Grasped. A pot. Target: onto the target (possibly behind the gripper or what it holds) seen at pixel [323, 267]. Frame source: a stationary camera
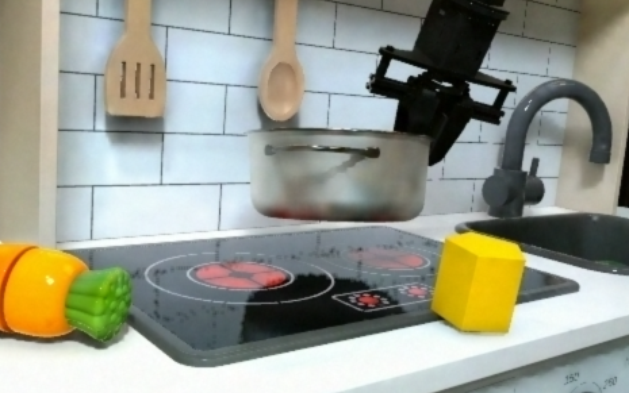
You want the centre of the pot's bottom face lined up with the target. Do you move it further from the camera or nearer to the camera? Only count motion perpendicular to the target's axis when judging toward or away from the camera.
nearer
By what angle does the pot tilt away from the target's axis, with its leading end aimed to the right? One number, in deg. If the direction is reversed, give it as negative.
3
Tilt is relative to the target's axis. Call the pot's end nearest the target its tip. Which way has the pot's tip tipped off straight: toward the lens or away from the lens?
Toward the lens, by 8°.
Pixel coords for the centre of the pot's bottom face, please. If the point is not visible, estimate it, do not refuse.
(336, 218)
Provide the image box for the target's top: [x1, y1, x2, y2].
[61, 226, 570, 352]
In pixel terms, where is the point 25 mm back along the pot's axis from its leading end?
(338, 179)
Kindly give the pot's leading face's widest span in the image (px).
153
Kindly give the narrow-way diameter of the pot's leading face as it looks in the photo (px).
8
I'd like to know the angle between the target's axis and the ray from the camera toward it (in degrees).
76
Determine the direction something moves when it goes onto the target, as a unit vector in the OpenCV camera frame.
[-0.08, 0.99, 0.15]
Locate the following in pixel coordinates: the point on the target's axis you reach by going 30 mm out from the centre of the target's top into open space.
(326, 220)
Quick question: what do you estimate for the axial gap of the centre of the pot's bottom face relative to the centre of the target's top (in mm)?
28.3
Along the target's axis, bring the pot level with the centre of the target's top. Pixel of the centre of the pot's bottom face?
(333, 261)
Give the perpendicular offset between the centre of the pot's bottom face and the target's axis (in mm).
19.8
